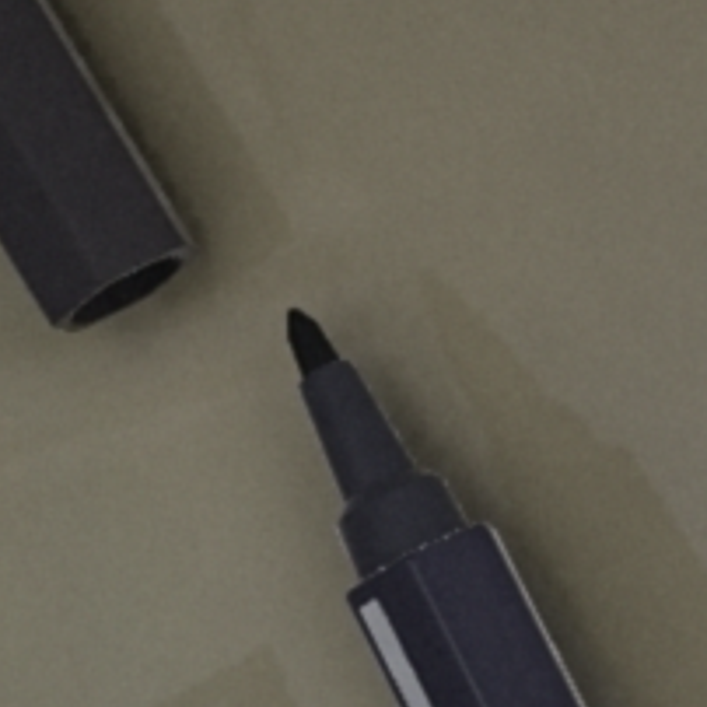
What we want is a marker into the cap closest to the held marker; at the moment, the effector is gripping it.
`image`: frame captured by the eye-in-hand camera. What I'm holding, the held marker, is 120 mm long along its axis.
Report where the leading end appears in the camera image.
(290, 307)
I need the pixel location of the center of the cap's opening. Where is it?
(127, 290)
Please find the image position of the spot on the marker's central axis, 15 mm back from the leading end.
(399, 523)
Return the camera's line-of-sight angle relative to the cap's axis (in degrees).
78
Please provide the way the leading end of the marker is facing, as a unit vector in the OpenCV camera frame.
[-0.45, -0.89, 0.01]
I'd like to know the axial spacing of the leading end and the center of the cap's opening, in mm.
8
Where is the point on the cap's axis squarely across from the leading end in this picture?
(189, 391)
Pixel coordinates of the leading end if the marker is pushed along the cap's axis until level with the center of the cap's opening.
(225, 198)
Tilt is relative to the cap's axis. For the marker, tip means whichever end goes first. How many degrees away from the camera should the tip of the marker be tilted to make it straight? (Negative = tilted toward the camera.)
-6°
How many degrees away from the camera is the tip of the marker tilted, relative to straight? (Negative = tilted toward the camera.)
6°
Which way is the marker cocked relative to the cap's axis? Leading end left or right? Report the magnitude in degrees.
5 deg right
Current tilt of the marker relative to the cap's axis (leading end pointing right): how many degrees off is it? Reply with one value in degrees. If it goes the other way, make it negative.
5
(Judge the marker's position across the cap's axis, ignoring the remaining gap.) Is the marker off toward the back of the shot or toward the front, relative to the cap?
Toward the front
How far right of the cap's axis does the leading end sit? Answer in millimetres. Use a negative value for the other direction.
8
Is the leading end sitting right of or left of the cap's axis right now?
Right
